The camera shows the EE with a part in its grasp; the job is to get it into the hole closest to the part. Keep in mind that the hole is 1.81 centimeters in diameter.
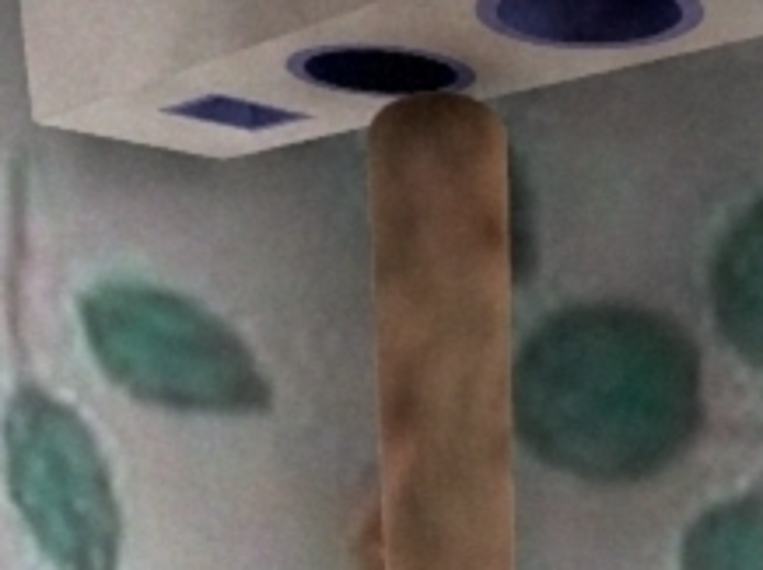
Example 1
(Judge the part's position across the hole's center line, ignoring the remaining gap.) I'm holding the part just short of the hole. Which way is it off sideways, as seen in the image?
Right.

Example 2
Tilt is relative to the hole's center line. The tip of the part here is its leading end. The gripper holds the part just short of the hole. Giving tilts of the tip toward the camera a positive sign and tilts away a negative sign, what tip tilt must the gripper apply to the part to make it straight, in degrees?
+8°

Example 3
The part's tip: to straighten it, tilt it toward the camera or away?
Toward, by 8°.

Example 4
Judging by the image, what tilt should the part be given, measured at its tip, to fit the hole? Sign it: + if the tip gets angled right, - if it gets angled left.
3°

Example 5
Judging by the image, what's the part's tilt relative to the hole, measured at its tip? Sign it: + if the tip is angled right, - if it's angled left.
-3°
